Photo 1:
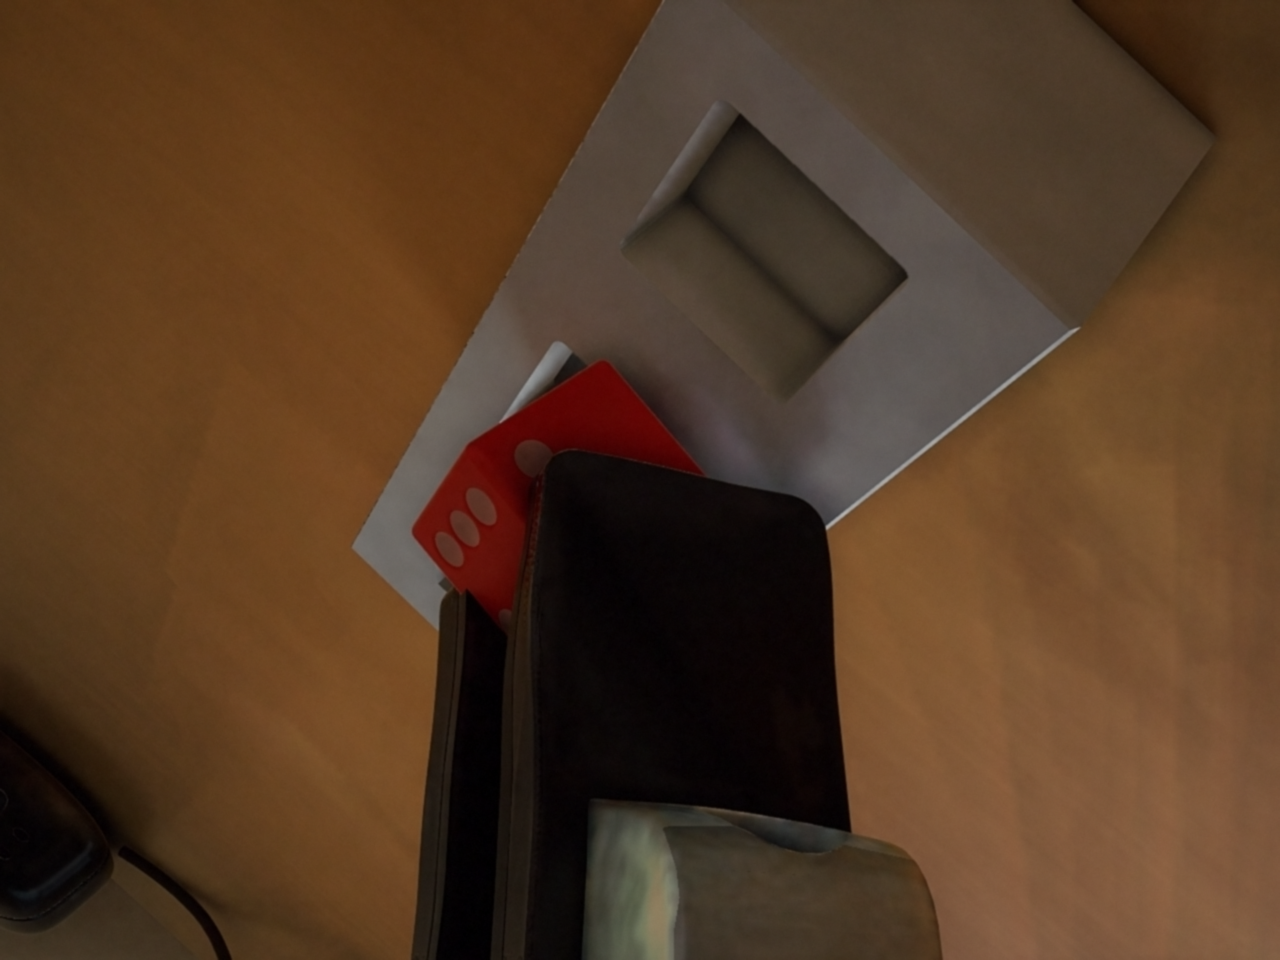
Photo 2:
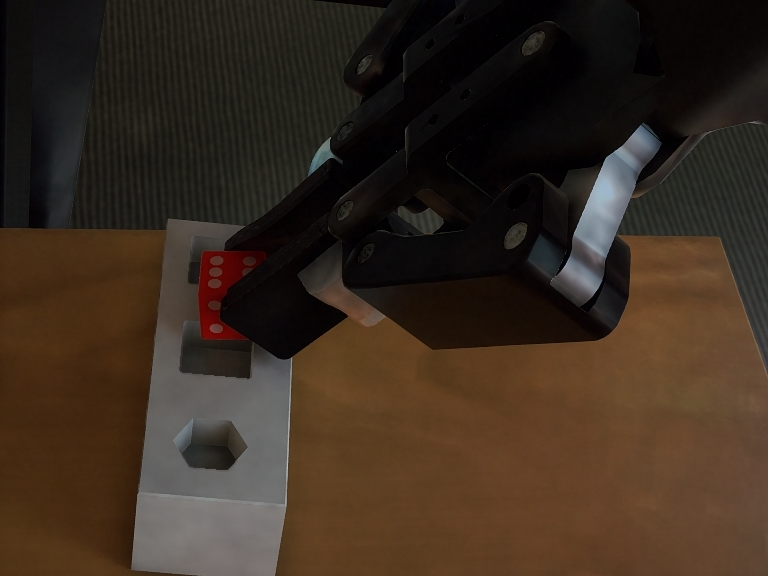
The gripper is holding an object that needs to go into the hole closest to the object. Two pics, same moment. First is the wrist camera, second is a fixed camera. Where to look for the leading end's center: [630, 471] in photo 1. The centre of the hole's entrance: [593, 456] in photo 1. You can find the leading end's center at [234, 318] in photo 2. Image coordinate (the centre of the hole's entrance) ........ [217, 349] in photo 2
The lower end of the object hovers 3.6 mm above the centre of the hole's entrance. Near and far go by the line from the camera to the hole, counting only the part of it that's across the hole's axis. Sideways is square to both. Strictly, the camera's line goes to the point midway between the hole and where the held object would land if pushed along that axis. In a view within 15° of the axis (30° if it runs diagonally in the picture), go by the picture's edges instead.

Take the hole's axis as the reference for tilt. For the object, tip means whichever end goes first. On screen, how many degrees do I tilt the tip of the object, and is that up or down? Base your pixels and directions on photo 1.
7°, up
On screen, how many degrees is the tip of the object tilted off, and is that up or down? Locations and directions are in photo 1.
7°, down
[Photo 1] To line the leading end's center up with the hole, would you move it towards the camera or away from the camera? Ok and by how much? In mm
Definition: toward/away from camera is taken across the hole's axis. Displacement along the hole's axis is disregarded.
away, 7 mm
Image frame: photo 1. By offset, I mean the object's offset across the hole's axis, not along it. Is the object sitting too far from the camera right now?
No
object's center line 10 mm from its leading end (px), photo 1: [543, 534]
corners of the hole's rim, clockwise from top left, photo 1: [557, 337], [708, 481], [625, 563], [491, 435]
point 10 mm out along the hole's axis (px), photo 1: [521, 526]
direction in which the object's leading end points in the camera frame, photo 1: [0.64, -0.48, 0.60]
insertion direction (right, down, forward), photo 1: [0.56, -0.57, 0.60]
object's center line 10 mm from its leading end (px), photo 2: [233, 287]
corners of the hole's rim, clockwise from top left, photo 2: [183, 319], [255, 326], [252, 378], [178, 372]
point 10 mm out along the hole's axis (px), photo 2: [221, 319]
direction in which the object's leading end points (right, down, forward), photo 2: [-0.01, 0.71, 0.70]
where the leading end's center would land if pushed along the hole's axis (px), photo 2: [233, 328]
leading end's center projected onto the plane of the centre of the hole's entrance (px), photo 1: [655, 446]
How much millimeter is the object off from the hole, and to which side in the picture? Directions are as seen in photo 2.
3 mm to the right
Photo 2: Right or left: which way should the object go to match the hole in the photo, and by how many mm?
Left, 3 mm
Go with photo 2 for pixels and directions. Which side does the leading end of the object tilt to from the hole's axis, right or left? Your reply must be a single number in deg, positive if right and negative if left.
+7
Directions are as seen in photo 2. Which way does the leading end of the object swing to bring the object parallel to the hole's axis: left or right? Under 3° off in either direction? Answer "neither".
left
